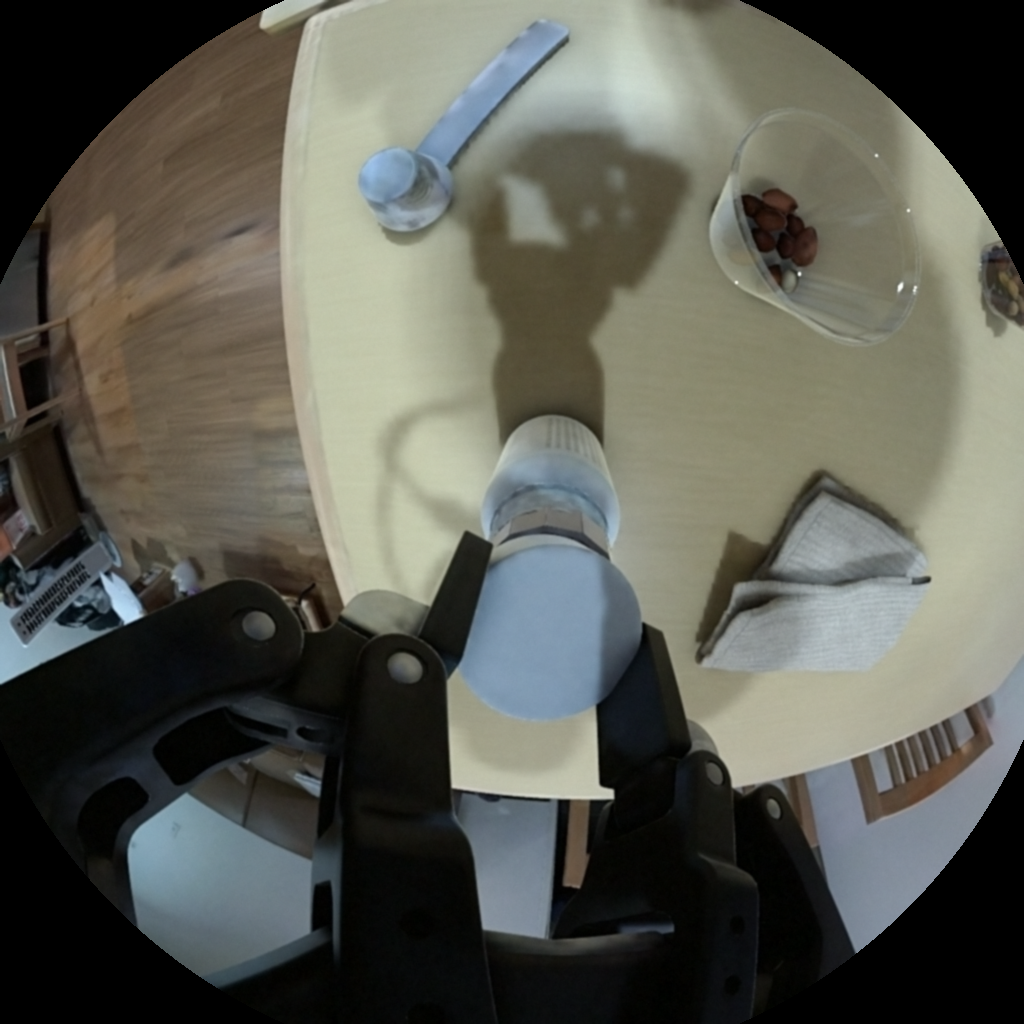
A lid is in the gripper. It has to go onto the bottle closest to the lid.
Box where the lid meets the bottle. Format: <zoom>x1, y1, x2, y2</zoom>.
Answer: <zoom>430, 420, 690, 680</zoom>
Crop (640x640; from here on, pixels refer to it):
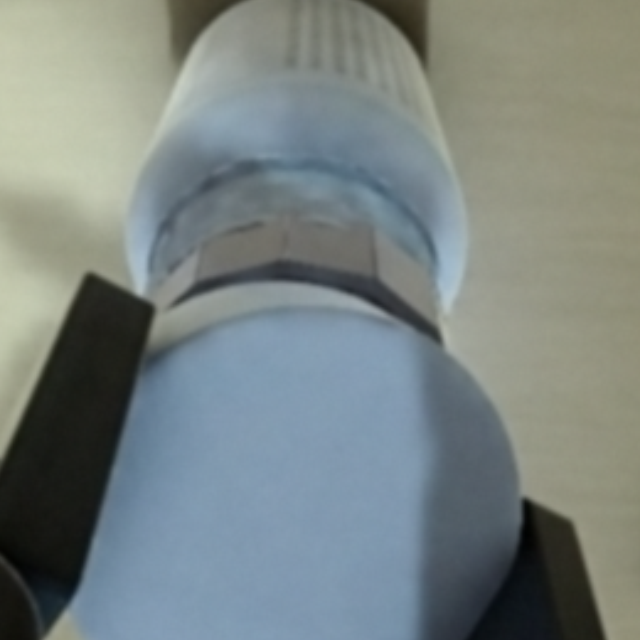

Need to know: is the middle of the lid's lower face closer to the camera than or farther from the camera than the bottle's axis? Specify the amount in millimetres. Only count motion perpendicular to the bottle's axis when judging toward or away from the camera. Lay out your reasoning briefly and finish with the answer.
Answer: Leading end at (270, 485), bottle at (292, 404)
Gap along the axis ≈ 11.3 mm
Pushed straight on, it lands at (275, 419)
Its miss has a component of 15.9 px farther from the camera
Scale that way ≈ 6.69 px/mm
Offset = 15.9 / 6.69 = 2.4 mm
So: 2.4 mm farther

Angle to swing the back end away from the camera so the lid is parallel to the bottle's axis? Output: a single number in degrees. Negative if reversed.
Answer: +25

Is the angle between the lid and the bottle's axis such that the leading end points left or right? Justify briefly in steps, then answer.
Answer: Leading end at (270, 485)
10 mm back along its center line: (286, 518)
If it were straight, that would be at (264, 554)
The difference has a component of 19.3 px right
At about 10.21 px/mm, that's 19.3 / 10.21 = 1.9 mm
Its back end leans asin(1.9 / 10) = 11° that way, so its leading end points left
So: left

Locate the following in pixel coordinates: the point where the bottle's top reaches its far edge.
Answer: (283, 521)

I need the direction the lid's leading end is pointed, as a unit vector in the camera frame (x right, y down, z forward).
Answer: [-0.09, -0.06, 0.99]
